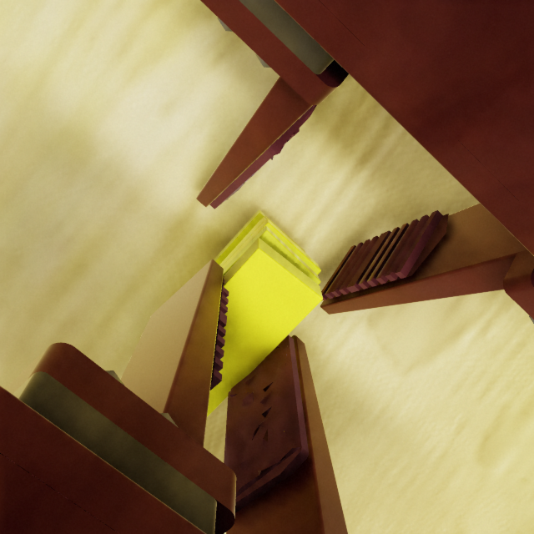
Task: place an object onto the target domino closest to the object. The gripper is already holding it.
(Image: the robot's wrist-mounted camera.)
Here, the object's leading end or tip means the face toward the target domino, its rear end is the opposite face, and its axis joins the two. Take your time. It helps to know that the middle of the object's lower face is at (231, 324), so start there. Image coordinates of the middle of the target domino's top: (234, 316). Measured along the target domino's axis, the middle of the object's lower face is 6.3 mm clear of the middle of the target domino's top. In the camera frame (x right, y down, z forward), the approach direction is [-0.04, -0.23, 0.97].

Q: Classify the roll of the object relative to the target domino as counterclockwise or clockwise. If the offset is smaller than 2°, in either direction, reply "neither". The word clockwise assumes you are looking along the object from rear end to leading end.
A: counterclockwise
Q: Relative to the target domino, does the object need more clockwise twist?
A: Yes.
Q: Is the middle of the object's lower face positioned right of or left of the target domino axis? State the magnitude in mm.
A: left, 0.8 mm
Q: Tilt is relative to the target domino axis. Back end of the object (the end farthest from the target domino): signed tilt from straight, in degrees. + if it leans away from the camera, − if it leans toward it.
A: 10°
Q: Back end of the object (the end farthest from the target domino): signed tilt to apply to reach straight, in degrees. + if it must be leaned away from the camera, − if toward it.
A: -10°
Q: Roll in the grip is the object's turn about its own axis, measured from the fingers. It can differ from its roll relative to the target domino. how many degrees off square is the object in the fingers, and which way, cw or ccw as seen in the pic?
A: 6° ccw
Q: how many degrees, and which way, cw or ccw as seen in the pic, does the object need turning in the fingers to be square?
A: 6° cw
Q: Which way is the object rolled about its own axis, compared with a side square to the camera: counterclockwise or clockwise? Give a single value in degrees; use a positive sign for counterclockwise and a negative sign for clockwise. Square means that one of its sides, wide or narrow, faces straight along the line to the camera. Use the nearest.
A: -36
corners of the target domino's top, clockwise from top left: (266, 228), (322, 282), (204, 398), (147, 350)
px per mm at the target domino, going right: 3.8
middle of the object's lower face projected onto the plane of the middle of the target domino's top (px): (231, 317)
